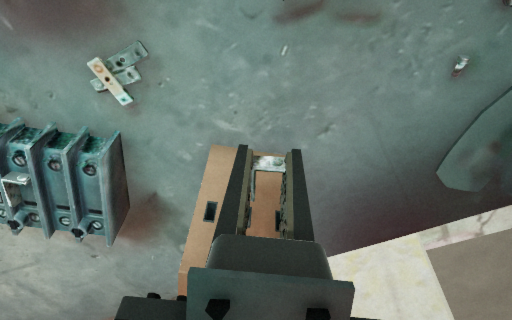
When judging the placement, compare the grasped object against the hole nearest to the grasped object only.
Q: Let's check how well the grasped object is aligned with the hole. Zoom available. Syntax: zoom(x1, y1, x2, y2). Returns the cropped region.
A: zoom(200, 120, 310, 230)
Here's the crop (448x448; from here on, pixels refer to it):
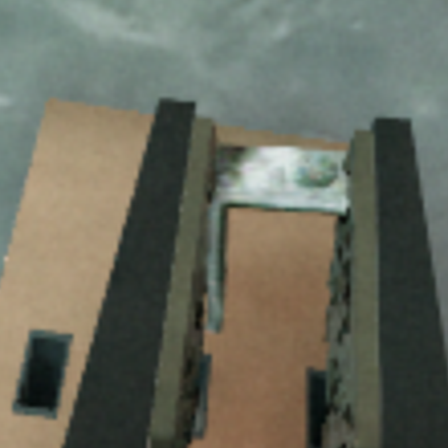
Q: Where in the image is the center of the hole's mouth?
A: (186, 392)
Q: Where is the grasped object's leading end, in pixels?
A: (216, 314)
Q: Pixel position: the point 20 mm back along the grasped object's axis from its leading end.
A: (220, 183)
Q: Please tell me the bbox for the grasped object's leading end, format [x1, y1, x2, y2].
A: [205, 288, 226, 341]
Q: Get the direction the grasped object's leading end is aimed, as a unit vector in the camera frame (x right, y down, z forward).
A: [-0.03, 0.79, 0.61]
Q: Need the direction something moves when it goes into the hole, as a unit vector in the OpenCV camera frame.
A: [-0.15, 0.77, 0.62]
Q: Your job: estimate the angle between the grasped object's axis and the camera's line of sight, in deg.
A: 46 deg
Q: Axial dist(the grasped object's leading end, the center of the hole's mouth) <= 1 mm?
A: no
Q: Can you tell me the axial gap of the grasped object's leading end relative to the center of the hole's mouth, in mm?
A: 14.3 mm
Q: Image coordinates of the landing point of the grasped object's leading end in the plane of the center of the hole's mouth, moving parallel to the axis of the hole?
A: (199, 395)
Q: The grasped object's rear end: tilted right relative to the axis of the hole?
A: no
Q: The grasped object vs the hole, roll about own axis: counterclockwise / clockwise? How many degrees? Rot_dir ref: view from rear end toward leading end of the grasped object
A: clockwise, 1 deg
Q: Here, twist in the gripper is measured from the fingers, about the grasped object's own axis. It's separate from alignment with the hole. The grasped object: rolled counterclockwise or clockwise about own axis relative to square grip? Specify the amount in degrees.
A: 0 deg
